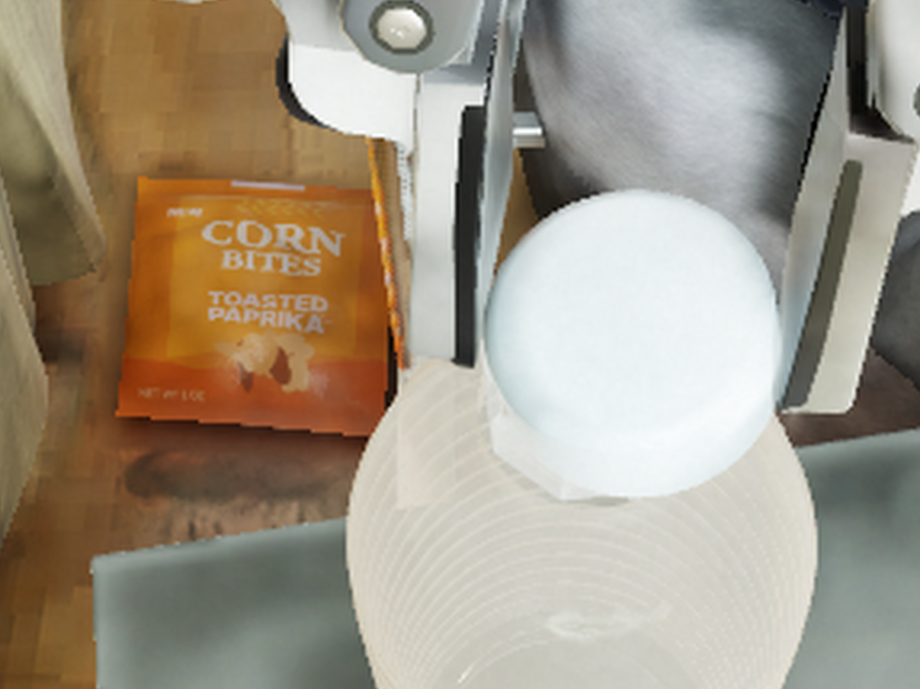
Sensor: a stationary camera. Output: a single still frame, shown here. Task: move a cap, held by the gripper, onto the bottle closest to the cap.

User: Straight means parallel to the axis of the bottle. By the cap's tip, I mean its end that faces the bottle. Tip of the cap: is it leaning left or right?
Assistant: Right.
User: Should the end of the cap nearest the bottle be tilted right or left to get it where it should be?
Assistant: left
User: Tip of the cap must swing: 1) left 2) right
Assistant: 1
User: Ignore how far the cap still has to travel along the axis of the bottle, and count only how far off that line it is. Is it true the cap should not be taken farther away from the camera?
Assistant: No
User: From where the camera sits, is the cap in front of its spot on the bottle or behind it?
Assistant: in front
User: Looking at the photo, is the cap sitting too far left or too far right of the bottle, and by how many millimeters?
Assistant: Too far right, 5.5 mm
